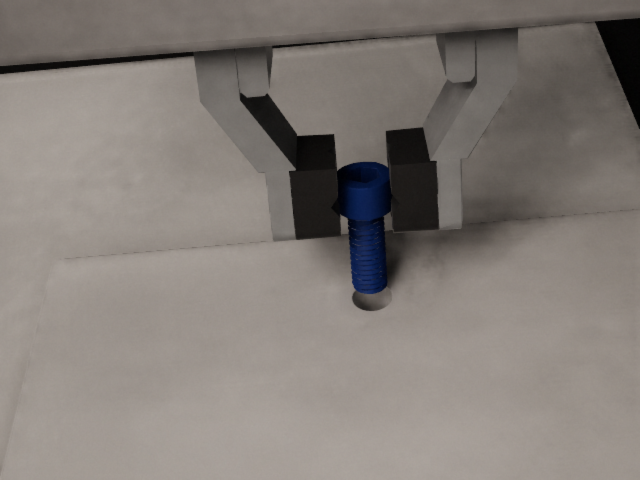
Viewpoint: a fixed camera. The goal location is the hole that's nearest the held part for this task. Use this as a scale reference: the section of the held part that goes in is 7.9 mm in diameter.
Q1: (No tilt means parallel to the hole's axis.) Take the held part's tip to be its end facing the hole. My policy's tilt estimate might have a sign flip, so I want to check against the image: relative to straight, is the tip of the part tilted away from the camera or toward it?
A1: The tip is tilted toward the camera.
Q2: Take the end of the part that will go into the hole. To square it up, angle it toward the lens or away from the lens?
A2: Away from the lens
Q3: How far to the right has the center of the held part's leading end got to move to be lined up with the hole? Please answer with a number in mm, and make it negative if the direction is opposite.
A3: +0.3
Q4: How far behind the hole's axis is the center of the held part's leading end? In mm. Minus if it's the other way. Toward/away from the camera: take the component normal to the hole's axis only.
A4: +2.5
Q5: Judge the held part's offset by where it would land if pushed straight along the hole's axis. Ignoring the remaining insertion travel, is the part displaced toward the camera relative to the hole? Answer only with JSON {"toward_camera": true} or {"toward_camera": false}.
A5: {"toward_camera": false}
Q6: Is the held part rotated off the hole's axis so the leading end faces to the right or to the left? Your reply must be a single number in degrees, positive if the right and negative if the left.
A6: -1
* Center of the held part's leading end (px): (369, 284)
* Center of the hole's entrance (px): (372, 296)
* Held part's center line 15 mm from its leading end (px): (366, 226)
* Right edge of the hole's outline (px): (392, 294)
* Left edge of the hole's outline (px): (352, 298)
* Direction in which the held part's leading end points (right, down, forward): [0.07, 0.85, 0.51]
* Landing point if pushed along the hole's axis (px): (370, 289)
